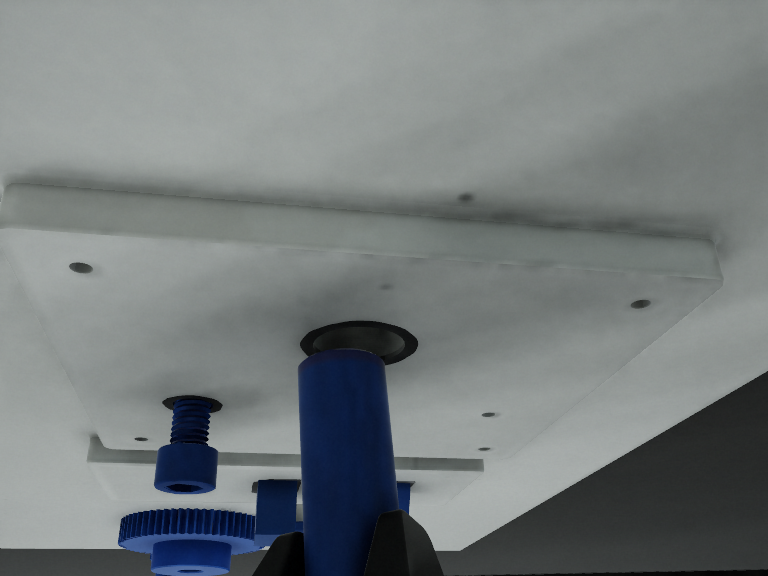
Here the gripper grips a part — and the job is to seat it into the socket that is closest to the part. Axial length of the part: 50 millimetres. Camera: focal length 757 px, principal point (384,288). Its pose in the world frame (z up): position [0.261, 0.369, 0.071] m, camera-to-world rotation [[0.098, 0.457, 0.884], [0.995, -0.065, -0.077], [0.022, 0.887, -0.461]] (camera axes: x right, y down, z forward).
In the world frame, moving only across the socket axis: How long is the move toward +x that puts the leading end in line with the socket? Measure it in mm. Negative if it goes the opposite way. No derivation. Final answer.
1

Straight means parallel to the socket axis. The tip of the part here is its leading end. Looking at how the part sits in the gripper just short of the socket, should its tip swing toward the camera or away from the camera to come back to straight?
Its tip should swing 3.2° toward the camera.

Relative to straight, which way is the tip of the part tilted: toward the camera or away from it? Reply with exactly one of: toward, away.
away

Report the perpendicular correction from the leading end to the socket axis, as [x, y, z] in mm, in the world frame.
[0.5, 3.3, 0.0]

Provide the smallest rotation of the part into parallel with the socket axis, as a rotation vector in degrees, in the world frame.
[4, 3, 0]

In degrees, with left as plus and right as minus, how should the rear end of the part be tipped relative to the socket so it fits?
+3.3°

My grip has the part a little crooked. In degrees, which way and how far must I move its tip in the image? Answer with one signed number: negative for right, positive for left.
-3.3°
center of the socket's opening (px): (359,345)
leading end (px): (341,366)
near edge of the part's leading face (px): (340,346)
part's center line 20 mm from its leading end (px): (347,472)
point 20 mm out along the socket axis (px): (359,451)
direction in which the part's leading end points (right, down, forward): [-0.08, -0.86, 0.51]
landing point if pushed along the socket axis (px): (341,345)
